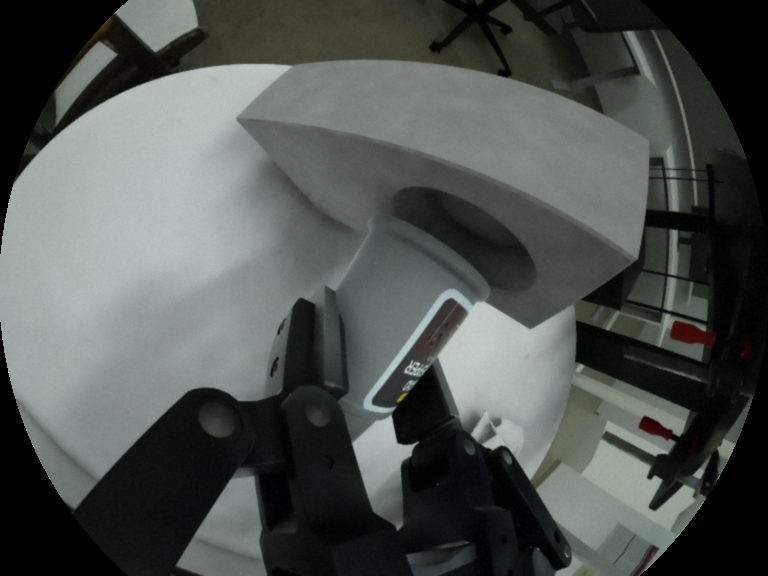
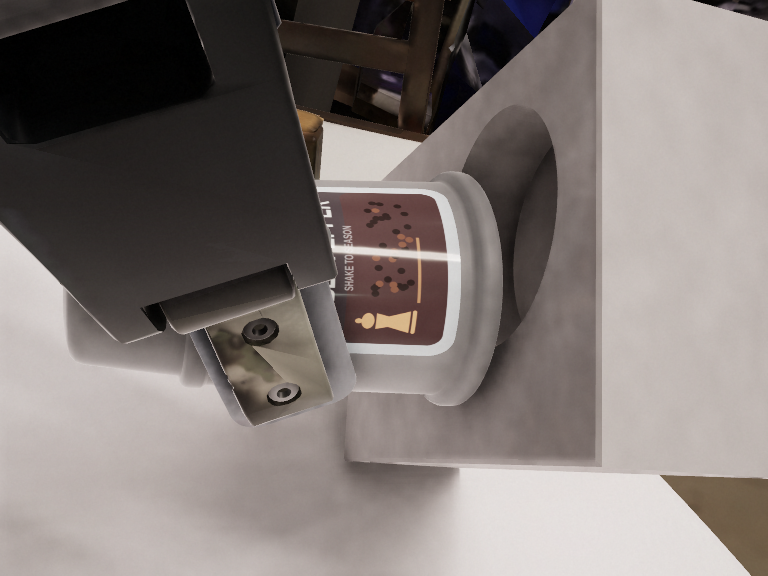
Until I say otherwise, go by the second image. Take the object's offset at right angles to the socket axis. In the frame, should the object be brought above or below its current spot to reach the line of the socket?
Above
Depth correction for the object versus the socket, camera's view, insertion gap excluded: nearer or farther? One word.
nearer
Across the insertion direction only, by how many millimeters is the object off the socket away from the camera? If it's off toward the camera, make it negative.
+6.0 mm
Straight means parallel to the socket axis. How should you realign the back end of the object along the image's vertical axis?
Tilt it up
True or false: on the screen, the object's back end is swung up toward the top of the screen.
False
